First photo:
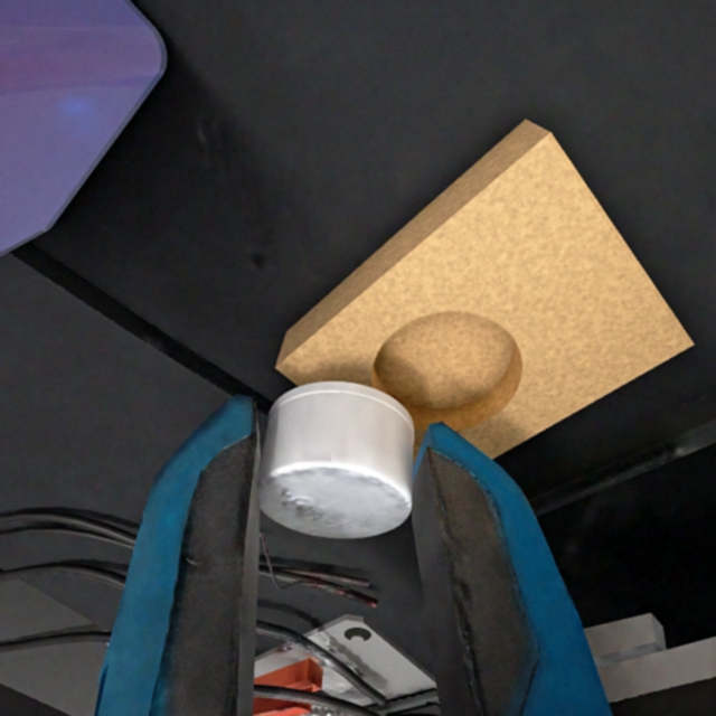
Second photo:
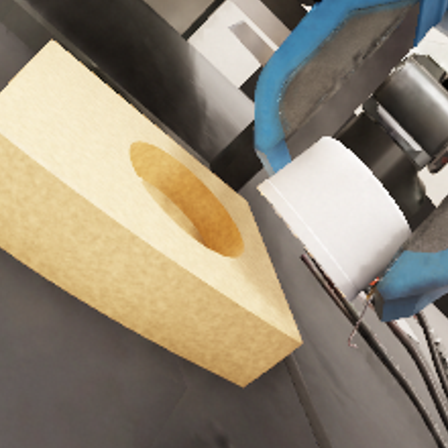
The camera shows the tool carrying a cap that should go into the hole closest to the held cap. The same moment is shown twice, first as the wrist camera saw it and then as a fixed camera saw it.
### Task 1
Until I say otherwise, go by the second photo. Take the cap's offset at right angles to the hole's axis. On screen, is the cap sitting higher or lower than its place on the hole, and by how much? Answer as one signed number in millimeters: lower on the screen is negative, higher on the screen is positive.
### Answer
-31 mm
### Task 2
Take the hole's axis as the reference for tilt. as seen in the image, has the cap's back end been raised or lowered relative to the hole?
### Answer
it's been lowered.
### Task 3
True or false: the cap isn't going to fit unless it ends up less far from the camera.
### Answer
True
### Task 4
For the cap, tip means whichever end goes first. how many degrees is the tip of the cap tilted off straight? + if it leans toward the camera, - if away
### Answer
+11.7°
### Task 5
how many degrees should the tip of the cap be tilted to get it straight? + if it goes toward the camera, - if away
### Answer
-11.7°
